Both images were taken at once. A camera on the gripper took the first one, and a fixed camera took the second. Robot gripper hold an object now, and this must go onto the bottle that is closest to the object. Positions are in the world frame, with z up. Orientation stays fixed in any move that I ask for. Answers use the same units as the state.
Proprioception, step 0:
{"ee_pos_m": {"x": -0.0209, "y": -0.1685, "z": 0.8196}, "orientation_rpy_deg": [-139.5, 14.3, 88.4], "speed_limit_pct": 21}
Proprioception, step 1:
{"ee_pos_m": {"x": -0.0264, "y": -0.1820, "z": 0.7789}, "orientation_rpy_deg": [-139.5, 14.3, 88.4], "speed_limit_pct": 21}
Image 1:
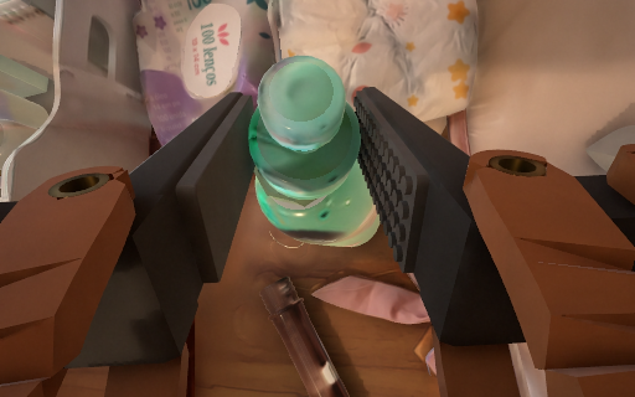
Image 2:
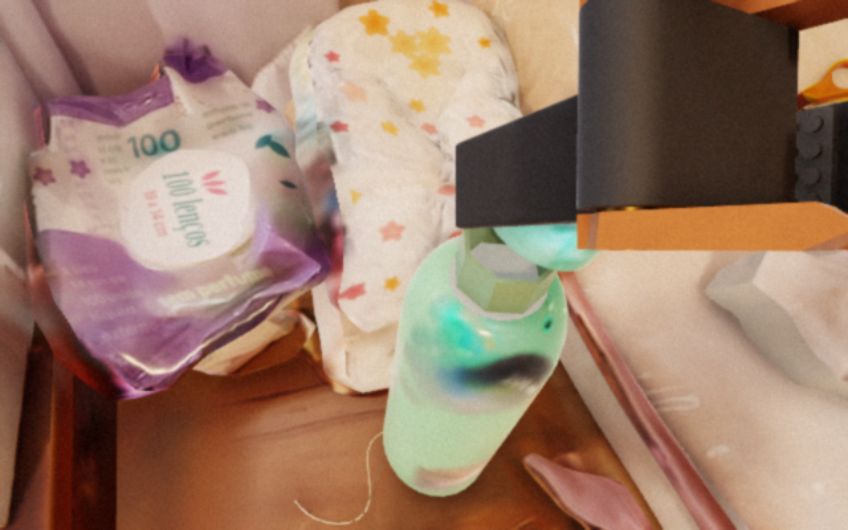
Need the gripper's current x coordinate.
-0.0264

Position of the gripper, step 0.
{"x": -0.0209, "y": -0.1685, "z": 0.8196}

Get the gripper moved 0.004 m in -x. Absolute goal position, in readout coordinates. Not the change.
{"x": -0.0304, "y": -0.1820, "z": 0.7789}

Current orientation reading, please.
[-139.5, 14.3, 88.4]
